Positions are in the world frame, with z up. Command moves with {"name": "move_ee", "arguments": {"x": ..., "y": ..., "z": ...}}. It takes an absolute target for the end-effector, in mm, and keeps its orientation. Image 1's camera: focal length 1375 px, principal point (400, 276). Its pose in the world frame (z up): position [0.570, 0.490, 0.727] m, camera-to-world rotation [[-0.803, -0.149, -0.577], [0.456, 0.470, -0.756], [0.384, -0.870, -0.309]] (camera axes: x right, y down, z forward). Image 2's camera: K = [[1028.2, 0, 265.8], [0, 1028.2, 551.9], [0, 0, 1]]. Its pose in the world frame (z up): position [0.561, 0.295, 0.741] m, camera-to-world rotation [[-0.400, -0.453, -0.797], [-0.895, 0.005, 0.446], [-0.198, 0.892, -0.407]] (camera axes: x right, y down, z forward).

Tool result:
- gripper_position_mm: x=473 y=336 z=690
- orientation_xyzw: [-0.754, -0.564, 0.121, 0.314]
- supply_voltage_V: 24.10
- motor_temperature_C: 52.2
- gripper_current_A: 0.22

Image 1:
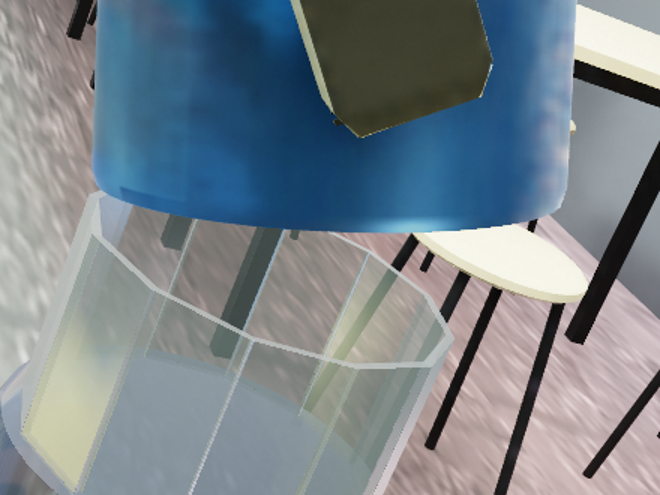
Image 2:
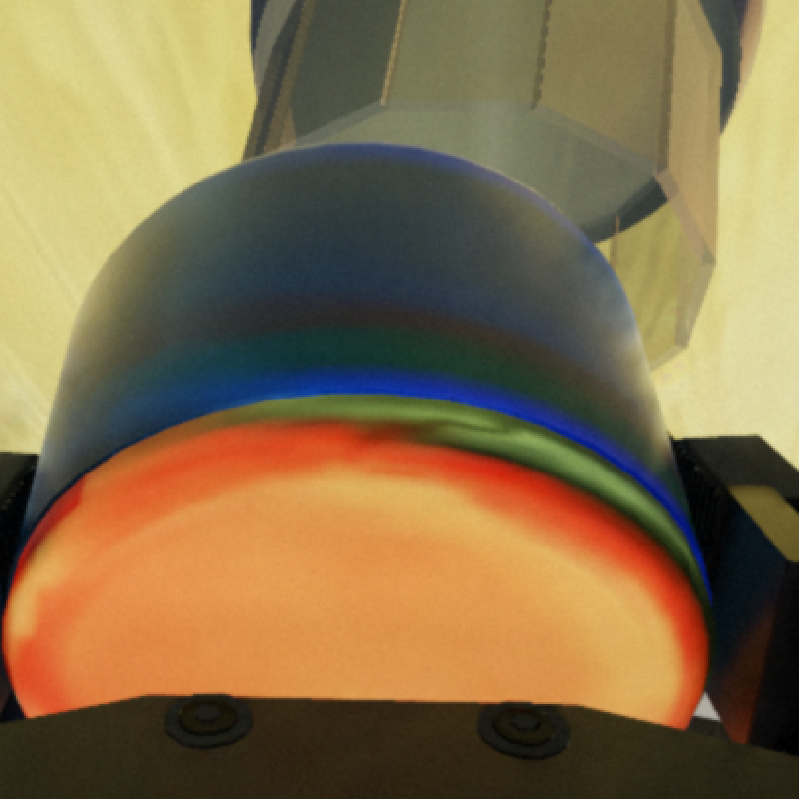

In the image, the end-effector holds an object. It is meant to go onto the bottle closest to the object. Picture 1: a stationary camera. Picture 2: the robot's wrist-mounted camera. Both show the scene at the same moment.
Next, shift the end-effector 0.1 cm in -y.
{"name": "move_ee", "arguments": {"x": 473, "y": 335, "z": 690}}

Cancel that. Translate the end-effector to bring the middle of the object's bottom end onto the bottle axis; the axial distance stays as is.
{"name": "move_ee", "arguments": {"x": 470, "y": 327, "z": 690}}
